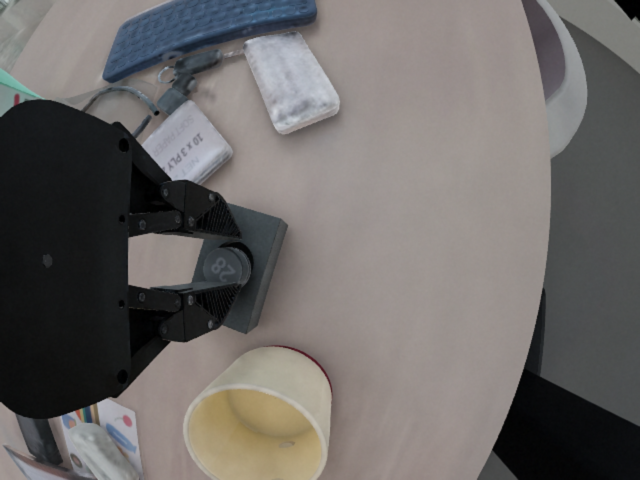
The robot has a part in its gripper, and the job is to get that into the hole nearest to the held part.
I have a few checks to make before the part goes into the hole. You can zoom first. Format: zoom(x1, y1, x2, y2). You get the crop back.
zoom(170, 220, 280, 330)
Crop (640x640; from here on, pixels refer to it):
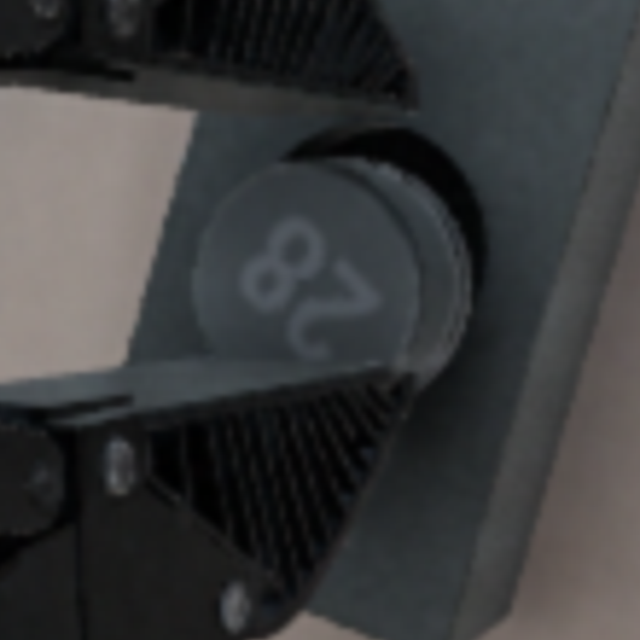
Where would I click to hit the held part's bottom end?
(355, 283)
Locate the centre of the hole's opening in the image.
(364, 249)
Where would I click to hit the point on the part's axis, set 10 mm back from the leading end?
(325, 286)
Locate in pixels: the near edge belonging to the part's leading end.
(472, 286)
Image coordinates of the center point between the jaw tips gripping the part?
(327, 283)
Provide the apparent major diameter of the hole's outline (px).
257
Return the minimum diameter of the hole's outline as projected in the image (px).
237
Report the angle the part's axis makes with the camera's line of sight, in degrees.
21.4
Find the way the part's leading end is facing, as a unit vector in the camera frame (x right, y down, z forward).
[0.06, 0.06, 1.00]
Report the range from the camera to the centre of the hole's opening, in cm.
21.5 cm
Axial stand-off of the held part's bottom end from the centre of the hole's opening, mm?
3.9 mm
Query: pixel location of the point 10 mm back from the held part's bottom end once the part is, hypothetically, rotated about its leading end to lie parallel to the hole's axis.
(327, 283)
